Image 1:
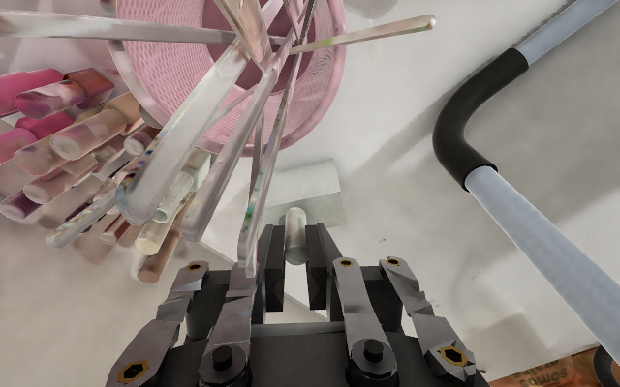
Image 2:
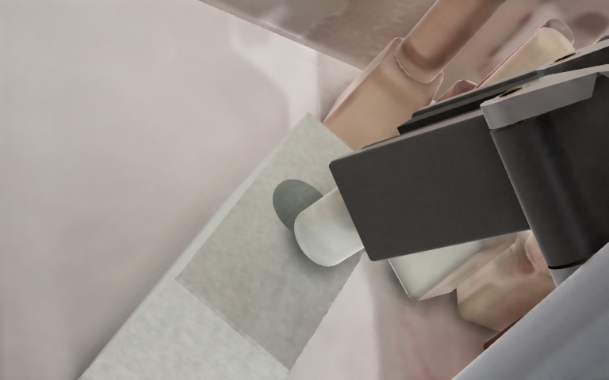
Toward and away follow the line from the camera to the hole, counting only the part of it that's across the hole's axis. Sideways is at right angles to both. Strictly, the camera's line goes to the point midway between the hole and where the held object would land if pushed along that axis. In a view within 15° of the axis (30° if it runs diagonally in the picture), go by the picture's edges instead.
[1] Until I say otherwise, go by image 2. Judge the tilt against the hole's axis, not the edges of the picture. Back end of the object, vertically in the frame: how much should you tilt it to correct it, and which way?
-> 7°, up

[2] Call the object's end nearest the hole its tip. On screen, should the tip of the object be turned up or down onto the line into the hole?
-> down

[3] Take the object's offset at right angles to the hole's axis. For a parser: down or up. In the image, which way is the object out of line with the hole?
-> down

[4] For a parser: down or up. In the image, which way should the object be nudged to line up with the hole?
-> up

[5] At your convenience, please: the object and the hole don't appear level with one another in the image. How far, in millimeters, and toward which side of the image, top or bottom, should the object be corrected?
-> Toward the top, 7.4 mm

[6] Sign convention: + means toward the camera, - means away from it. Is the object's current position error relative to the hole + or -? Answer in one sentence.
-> The error is +.

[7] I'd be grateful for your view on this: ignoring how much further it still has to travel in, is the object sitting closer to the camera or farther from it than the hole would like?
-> closer
